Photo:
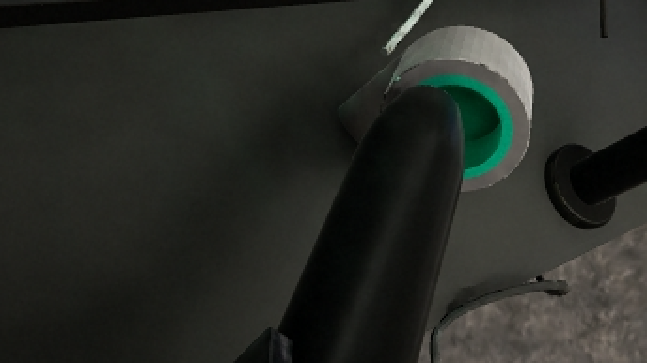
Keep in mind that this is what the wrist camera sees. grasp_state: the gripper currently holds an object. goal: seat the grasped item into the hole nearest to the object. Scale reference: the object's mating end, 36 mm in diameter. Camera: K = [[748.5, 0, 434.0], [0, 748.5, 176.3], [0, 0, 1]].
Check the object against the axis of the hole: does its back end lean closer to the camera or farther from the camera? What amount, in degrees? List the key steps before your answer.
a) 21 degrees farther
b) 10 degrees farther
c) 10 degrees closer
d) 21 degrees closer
Leading end at (428,109)
50 mm back along its center line: (398,199)
If it were straight, that would be at (405,180)
The difference has a component of 21.2 px farther from the camera
At about 2.49 px/mm, that's 21.2 / 2.49 = 8.5 mm
Its back end leans asin(8.5 / 50) = 10° that way, so its leading end points closer to the camera
=> b
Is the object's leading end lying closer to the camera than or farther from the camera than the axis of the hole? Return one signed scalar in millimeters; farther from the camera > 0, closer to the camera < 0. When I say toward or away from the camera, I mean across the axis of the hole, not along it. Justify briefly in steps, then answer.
Leading end at (428,109), hole at (453,128)
Gap along the axis ≈ 4.0 mm
Pushed straight in, it lands at (430,105)
Its miss has a component of 16.3 px closer to the camera
Scale that way ≈ 2.26 px/mm
Offset = 16.3 / 2.26 = 7.2 mm
=> -7.2
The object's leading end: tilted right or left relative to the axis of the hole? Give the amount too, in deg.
Right, 1 degree
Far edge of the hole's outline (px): (441,168)
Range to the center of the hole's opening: 29.3 cm
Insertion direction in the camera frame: [0.14, -0.53, 0.83]
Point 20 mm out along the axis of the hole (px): (446,155)
